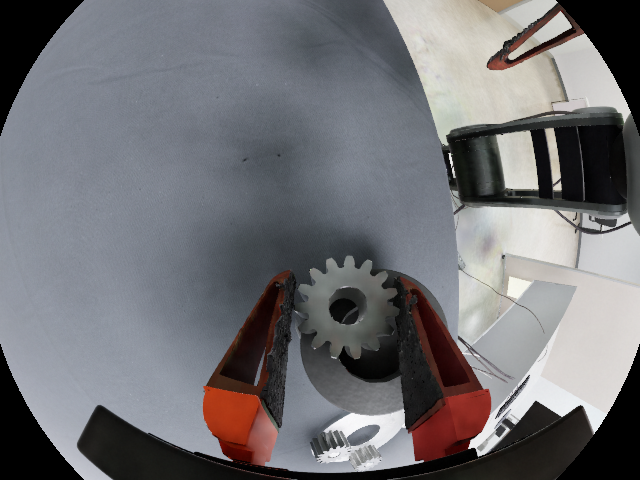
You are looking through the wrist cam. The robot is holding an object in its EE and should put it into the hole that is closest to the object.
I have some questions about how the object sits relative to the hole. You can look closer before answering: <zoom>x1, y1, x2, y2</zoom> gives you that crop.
<zoom>230, 220, 470, 460</zoom>
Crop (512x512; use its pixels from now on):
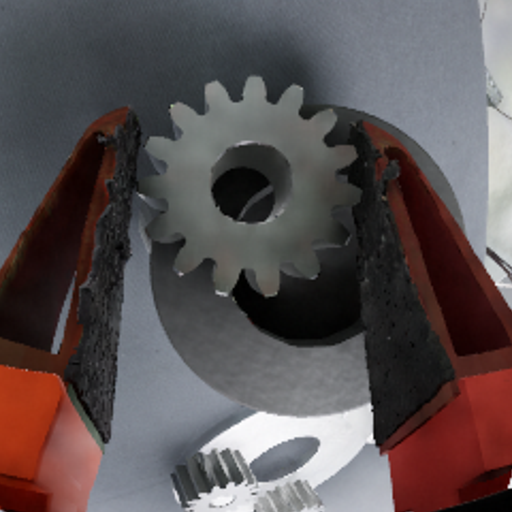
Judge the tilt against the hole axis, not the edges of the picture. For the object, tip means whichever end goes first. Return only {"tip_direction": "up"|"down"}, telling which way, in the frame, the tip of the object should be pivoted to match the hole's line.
{"tip_direction": "down"}
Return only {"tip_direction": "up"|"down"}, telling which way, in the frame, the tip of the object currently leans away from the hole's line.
{"tip_direction": "up"}
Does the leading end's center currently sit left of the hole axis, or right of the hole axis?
Left
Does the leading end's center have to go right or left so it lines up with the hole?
Right
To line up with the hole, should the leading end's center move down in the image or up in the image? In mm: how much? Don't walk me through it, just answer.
Down, 14.7 mm
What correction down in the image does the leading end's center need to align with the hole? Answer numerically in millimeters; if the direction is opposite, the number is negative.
14.7
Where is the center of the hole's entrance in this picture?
(317, 258)
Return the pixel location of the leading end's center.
(242, 198)
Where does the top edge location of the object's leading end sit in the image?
(239, 111)
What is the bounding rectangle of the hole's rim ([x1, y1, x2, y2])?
[224, 170, 403, 346]
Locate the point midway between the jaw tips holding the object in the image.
(247, 141)
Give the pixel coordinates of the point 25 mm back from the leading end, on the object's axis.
(251, 182)
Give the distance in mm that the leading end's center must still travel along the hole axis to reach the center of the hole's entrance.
Can't tell exactly when looking along the axis: roughly 0 to 9 mm. A side view would help.
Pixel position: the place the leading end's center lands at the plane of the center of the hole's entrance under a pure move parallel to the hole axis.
(241, 201)
